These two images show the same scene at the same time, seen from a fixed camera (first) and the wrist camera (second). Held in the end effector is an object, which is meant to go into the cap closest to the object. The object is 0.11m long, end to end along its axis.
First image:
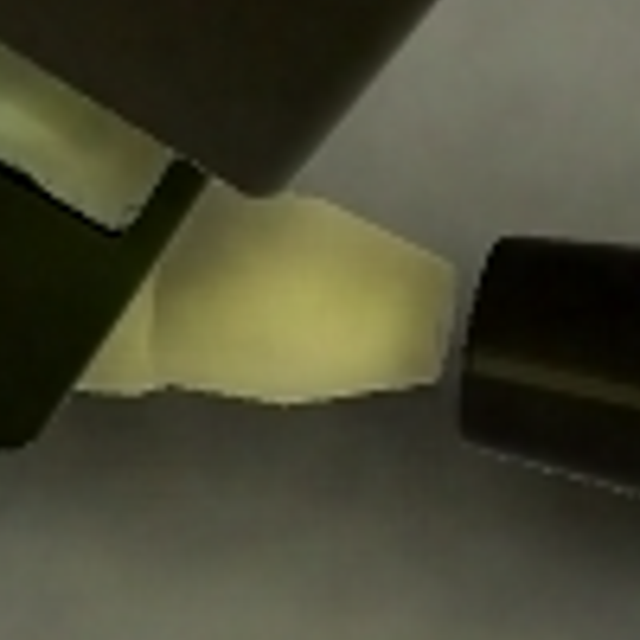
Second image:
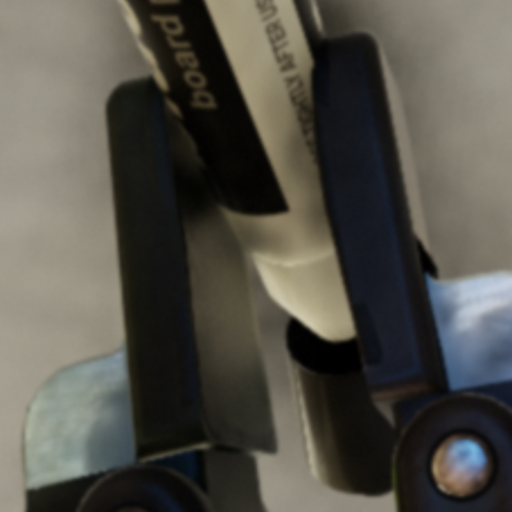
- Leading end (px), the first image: (445, 324)
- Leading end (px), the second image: (342, 314)
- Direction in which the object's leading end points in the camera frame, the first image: [0.98, 0.15, -0.09]
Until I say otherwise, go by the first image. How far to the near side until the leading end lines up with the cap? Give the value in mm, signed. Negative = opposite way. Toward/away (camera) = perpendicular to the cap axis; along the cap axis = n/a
0.2
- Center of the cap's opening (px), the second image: (342, 330)
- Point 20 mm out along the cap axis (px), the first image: (217, 292)
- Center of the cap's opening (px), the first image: (491, 341)
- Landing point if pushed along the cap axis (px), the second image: (347, 332)
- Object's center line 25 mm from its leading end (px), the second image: (289, 178)
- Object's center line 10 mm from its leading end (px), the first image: (305, 301)
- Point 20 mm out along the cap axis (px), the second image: (316, 220)
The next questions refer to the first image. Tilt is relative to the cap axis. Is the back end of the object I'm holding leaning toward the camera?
Yes.
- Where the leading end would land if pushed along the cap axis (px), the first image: (493, 332)
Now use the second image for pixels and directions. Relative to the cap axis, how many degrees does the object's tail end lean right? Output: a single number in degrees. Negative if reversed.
-5
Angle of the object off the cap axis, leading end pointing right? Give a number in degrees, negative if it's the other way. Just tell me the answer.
5
